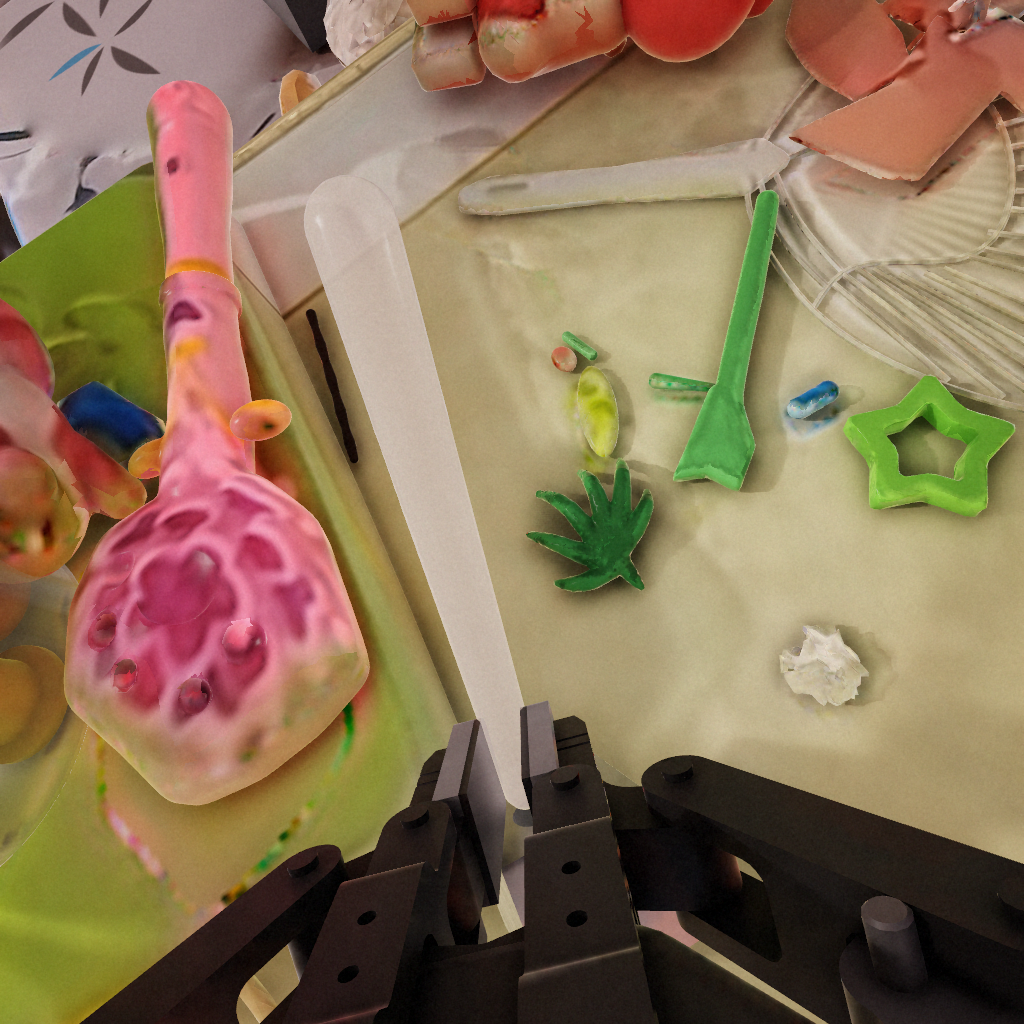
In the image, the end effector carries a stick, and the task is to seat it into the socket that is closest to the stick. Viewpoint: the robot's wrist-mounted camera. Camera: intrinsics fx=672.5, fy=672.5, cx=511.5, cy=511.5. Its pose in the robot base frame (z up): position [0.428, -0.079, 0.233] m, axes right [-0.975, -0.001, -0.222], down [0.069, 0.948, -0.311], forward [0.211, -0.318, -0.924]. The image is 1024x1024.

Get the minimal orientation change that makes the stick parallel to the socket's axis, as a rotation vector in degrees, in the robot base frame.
[3, 3, 4]
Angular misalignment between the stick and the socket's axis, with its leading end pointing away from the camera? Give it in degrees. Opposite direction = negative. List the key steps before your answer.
Leading end at (529, 804)
50 mm back along its center line: (469, 609)
If it were straight, that would be at (456, 609)
The difference has a component of 3.4 px closer to the camera
At about 0.82 px/mm, that's 3.4 / 0.82 = 4.1 mm
Its rear end leans asin(4.1 / 50) = 5° that way, so its leading end points farther from the camera
=> 5
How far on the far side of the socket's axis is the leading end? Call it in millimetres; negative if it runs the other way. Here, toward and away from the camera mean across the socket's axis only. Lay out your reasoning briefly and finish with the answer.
Leading end at (529, 804), socket at (539, 808)
Gap along the axis ≈ 2.0 mm
Pushed straight in, it lands at (532, 812)
Its miss has a component of 1.0 px closer to the camera
Scale that way ≈ 2.11 px/mm
Offset = 1.0 / 2.11 = 0.5 mm
=> -0.5
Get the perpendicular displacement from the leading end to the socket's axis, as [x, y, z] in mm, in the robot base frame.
[-1.4, -0.8, -0.8]
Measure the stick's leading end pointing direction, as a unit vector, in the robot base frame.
[-0.17, 0.85, -0.50]
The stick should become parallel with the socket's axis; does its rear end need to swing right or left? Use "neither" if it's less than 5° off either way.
neither
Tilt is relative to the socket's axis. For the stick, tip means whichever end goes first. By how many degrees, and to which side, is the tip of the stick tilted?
3° to the left
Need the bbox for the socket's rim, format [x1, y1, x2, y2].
[512, 791, 566, 826]
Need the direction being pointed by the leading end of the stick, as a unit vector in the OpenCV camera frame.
[0.28, 0.95, 0.15]
